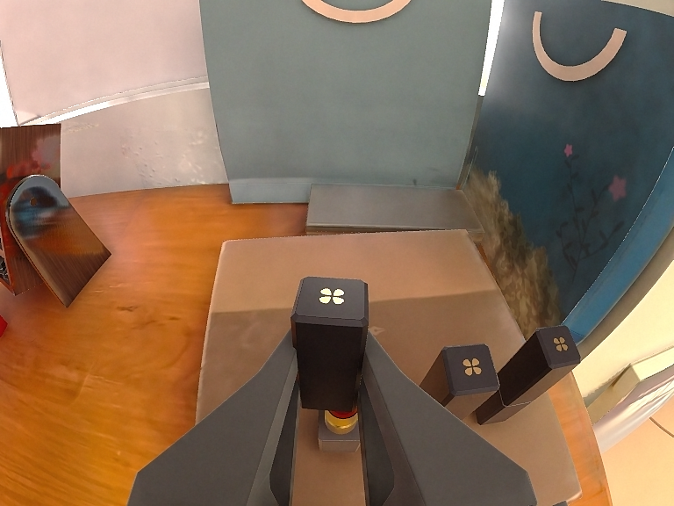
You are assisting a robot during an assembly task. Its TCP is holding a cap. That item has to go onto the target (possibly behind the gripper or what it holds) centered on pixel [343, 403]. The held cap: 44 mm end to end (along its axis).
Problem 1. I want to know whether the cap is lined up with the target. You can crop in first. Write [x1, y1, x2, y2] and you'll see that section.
[250, 270, 430, 450]
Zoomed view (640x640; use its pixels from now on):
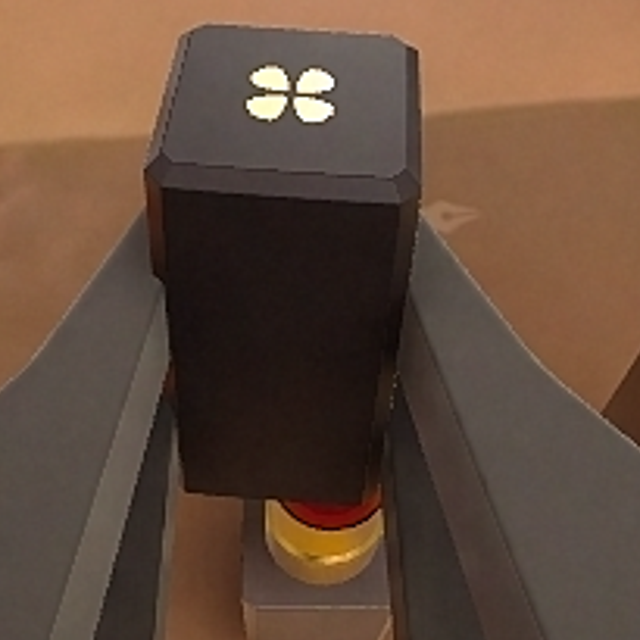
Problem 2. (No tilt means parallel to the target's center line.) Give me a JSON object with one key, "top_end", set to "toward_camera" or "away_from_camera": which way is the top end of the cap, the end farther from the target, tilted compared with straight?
{"top_end": "away_from_camera"}
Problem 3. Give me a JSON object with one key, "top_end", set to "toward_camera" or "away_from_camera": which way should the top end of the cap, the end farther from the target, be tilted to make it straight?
{"top_end": "toward_camera"}
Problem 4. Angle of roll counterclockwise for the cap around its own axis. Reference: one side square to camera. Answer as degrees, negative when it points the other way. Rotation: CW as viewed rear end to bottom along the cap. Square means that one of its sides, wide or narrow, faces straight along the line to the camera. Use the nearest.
-3
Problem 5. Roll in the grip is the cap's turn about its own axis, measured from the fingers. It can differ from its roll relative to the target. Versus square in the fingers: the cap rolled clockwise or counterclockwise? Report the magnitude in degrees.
5° clockwise
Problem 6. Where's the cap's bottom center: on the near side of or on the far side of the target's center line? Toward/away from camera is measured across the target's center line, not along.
Far side
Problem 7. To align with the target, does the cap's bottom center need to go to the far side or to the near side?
Near side
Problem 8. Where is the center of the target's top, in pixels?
(331, 475)
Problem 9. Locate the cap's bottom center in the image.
(281, 418)
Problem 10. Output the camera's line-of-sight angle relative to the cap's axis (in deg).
35
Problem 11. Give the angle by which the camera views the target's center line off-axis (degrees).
19
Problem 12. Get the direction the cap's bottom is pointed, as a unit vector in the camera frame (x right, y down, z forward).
[-0.03, 0.86, 0.50]
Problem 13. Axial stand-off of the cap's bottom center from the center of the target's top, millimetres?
8.5 mm
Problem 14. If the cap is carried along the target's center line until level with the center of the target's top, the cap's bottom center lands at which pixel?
(280, 446)
